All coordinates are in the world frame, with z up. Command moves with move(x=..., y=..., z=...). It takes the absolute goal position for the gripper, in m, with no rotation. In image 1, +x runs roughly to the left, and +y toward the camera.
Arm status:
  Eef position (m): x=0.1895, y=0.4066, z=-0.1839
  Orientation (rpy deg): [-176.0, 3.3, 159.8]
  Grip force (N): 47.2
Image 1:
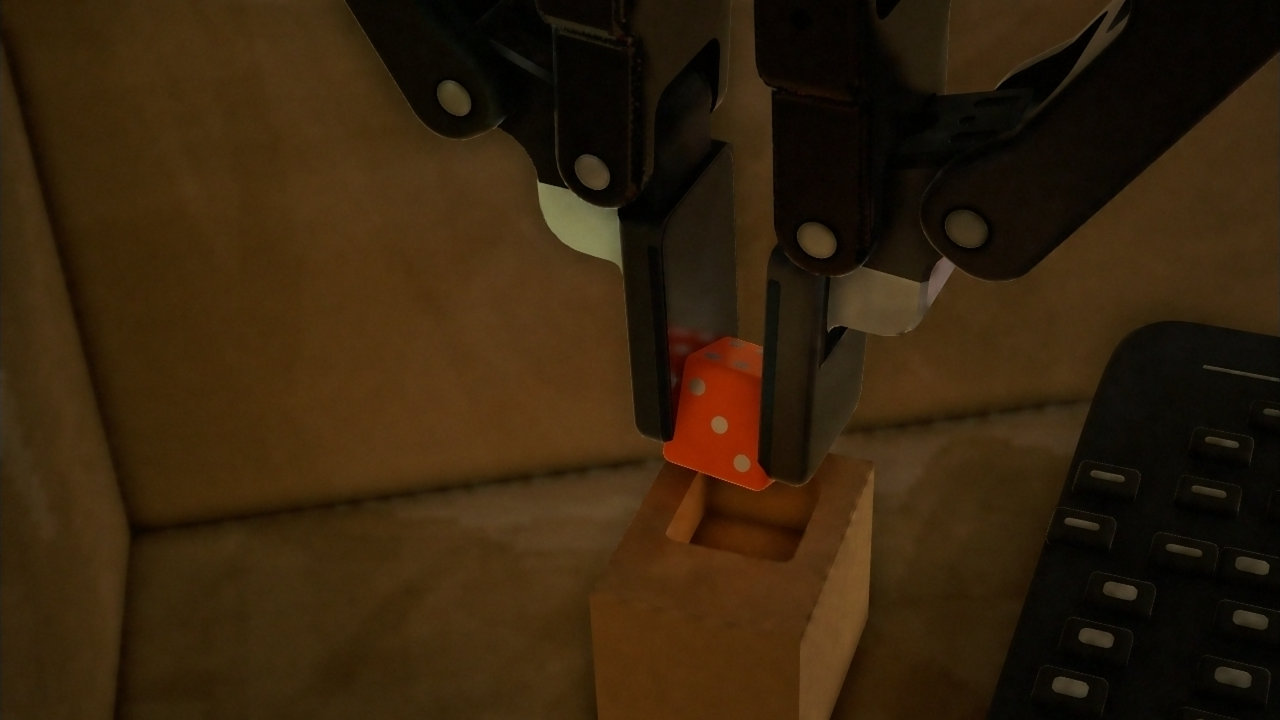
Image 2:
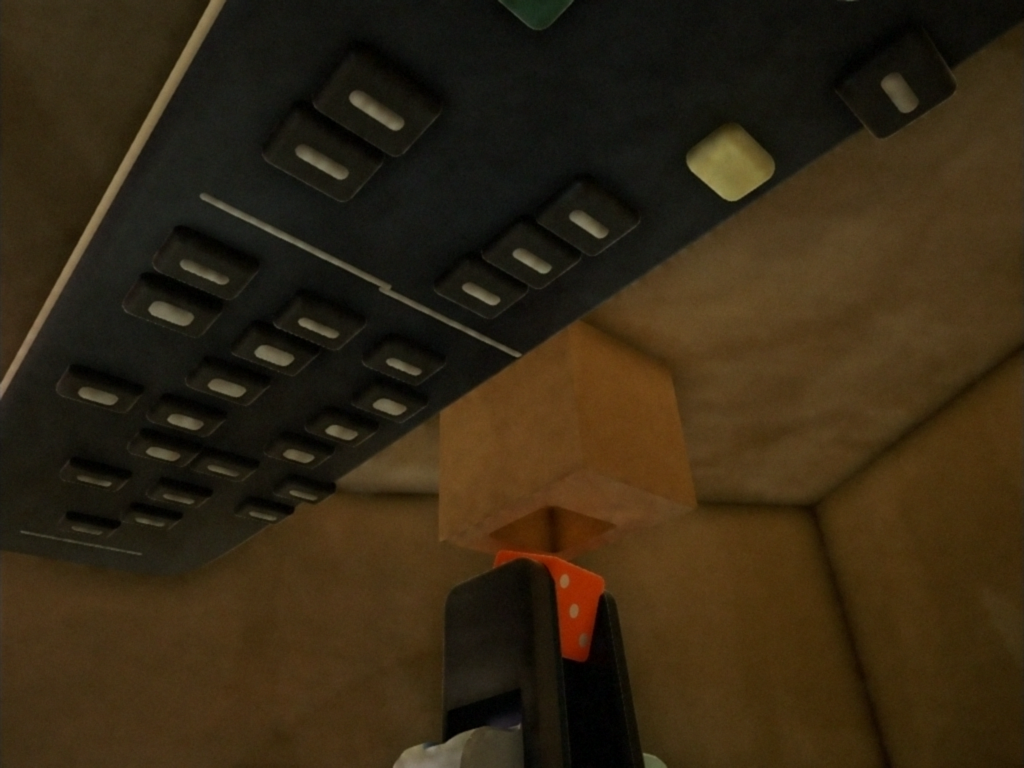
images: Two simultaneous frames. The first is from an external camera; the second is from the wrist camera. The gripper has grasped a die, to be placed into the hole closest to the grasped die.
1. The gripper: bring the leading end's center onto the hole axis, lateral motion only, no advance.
move(x=0.1872, y=0.4113, z=-0.1839)
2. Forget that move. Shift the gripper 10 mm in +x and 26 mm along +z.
move(x=0.1995, y=0.4066, z=-0.1579)
